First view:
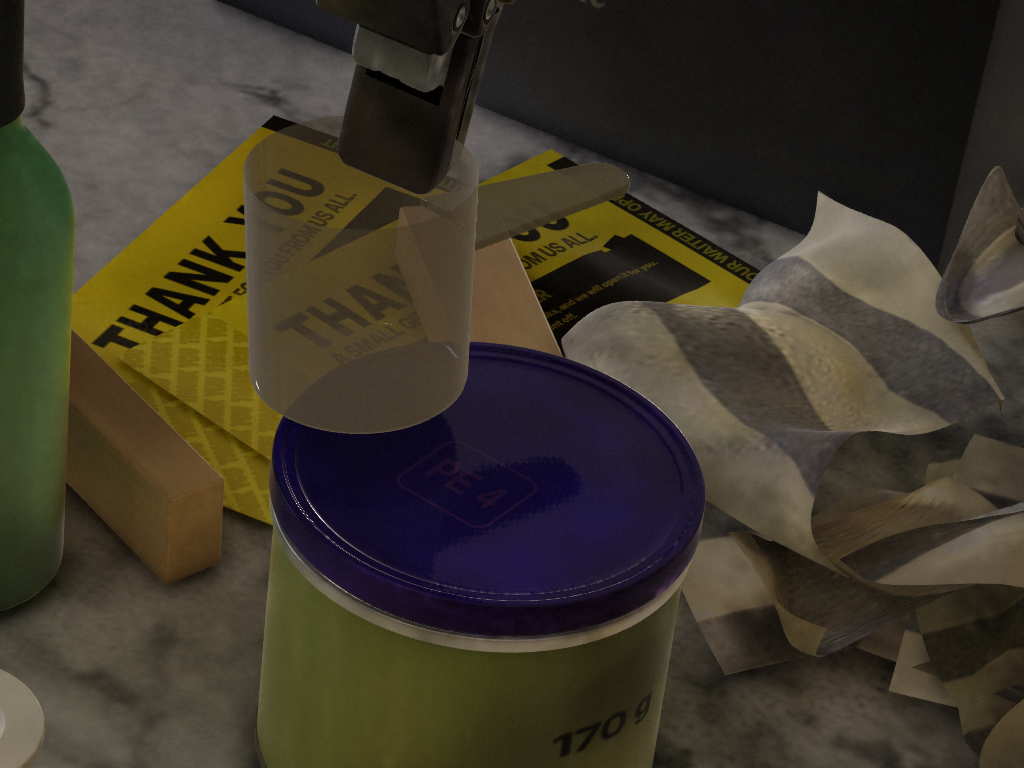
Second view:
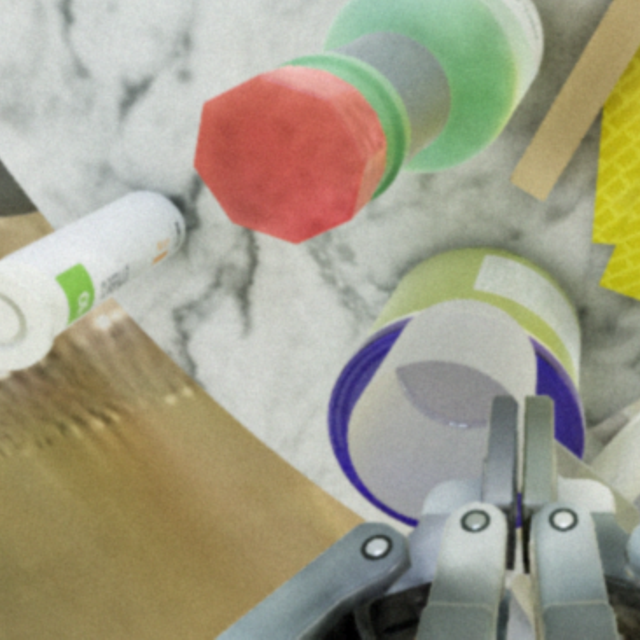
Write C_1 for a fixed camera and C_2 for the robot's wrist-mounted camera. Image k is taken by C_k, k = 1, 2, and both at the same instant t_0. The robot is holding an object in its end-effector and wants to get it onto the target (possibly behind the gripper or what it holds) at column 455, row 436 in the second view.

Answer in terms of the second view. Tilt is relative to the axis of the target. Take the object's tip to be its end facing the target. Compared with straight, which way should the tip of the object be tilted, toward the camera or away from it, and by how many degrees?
Toward the camera, 5°
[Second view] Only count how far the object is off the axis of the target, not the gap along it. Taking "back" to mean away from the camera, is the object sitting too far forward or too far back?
too far forward
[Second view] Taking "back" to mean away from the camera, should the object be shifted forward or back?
back
